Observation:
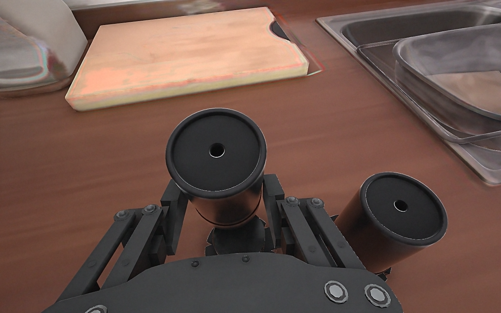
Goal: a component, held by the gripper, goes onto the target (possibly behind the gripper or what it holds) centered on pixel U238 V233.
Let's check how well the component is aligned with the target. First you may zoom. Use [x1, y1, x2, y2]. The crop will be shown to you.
[110, 53, 370, 313]
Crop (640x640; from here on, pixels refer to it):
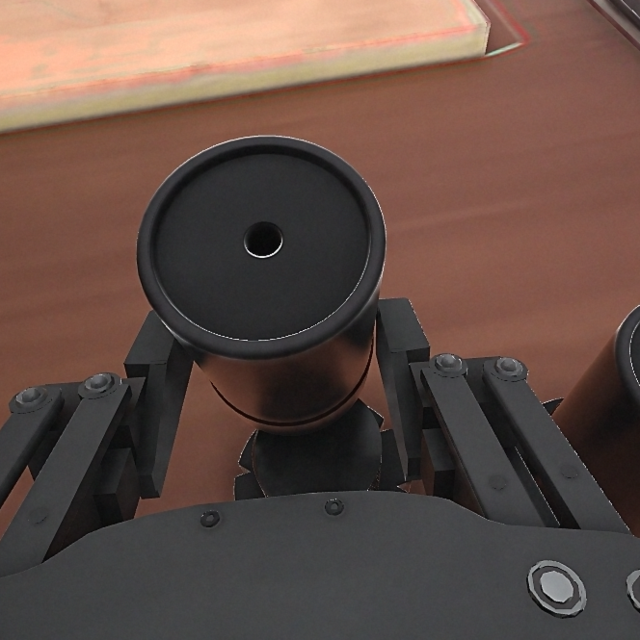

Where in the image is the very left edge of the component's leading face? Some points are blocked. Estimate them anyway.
(216, 373)

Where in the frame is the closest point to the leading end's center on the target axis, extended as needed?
(315, 432)

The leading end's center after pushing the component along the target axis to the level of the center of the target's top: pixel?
(296, 372)

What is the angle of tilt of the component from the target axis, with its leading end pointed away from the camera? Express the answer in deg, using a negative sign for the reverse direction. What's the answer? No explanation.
13

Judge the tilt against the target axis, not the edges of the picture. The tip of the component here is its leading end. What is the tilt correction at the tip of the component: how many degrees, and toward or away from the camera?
13° toward the camera

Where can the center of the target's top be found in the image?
(317, 445)

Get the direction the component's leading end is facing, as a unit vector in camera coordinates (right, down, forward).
[-0.02, 0.43, 0.90]

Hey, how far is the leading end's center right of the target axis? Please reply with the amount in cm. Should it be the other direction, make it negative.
-0.18

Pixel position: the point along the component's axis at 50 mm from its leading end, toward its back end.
(276, 291)

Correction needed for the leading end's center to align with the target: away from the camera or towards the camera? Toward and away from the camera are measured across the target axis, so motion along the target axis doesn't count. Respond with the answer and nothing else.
towards

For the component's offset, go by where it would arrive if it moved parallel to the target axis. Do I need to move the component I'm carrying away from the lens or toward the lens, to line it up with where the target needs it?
I need to move it toward the lens.
